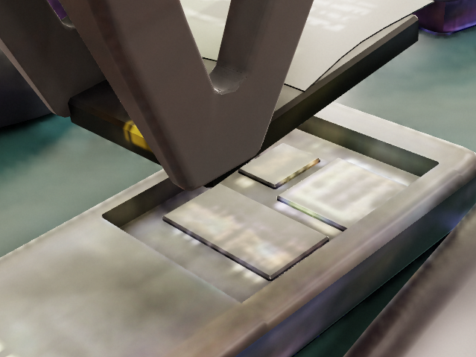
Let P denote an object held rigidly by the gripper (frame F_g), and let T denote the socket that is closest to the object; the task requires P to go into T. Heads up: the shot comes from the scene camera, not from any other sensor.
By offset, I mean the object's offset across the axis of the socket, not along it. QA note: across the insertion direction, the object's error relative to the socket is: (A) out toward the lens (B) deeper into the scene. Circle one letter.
A
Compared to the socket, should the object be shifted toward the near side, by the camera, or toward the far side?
Toward the far side, 3 mm.
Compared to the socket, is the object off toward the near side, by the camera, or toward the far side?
Toward the near side, 3 mm.
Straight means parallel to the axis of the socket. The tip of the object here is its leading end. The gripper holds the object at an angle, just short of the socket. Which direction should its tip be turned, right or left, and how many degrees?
Left, 4 degrees
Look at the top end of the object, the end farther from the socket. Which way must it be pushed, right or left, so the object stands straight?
Right
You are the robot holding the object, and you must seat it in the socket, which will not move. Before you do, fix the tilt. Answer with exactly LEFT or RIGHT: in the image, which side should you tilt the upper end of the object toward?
RIGHT
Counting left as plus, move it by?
-4 mm
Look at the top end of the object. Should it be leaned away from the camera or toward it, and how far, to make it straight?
Away from the camera, 4 degrees
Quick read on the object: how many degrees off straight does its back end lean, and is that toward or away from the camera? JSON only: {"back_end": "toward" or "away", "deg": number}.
{"back_end": "toward", "deg": 4}
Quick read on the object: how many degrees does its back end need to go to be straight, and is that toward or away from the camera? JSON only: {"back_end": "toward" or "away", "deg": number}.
{"back_end": "away", "deg": 4}
